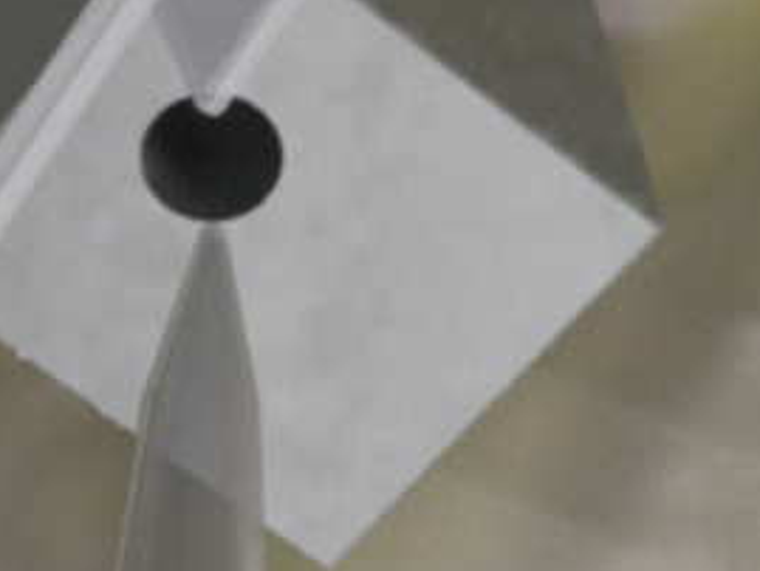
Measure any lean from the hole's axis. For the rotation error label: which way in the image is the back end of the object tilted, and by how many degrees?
Left, 2°
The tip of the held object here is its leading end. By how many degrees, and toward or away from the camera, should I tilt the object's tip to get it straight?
8 degrees, toward the camera.
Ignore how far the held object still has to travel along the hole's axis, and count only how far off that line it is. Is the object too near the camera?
No
